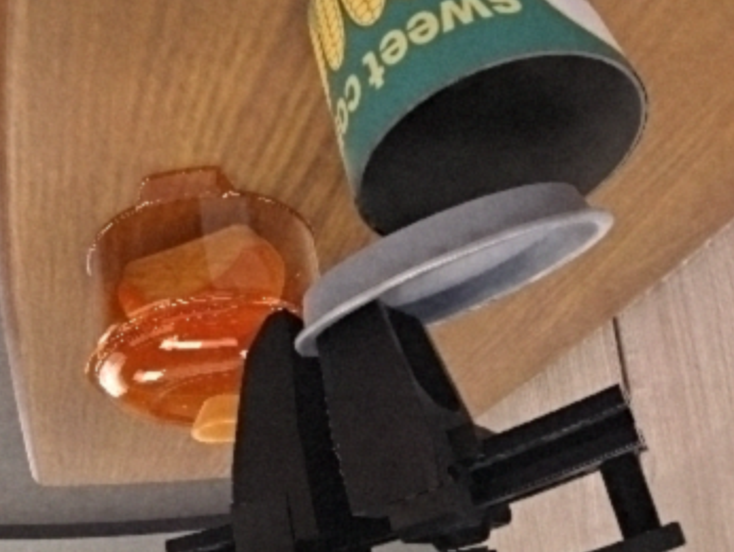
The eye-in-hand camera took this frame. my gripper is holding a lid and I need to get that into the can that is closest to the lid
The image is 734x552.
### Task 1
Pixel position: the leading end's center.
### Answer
[442, 254]
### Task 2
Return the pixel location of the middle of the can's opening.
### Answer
[506, 163]
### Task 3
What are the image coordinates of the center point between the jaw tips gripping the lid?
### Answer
[330, 322]
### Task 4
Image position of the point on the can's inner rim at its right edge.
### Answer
[642, 110]
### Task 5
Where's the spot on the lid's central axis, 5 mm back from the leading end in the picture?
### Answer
[452, 277]
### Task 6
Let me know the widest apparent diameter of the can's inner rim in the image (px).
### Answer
298
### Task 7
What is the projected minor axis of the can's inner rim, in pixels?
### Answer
166
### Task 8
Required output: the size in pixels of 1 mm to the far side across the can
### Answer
2.6
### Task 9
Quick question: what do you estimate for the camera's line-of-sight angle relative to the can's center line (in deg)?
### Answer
57
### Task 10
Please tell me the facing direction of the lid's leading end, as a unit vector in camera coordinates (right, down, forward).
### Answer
[-0.36, -0.88, 0.30]
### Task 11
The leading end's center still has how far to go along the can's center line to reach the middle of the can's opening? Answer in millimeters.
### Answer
13.7 mm
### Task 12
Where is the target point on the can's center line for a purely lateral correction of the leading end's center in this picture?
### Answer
[530, 216]
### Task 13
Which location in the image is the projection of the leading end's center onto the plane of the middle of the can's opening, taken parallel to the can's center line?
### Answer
[424, 199]
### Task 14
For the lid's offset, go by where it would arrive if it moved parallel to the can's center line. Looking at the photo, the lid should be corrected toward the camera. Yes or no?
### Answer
Yes
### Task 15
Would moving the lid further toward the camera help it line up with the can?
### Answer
Yes
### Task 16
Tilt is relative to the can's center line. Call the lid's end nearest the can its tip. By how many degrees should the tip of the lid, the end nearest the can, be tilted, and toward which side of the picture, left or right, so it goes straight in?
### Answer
3° to the right
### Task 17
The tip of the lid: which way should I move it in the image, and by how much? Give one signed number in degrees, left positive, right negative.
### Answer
-3°
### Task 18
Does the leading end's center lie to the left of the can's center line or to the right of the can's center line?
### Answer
Left
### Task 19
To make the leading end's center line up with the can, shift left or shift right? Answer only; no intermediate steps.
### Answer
Right
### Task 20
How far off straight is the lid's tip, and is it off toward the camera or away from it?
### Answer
15°, toward the camera
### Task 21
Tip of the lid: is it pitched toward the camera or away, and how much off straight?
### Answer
Toward, 15°
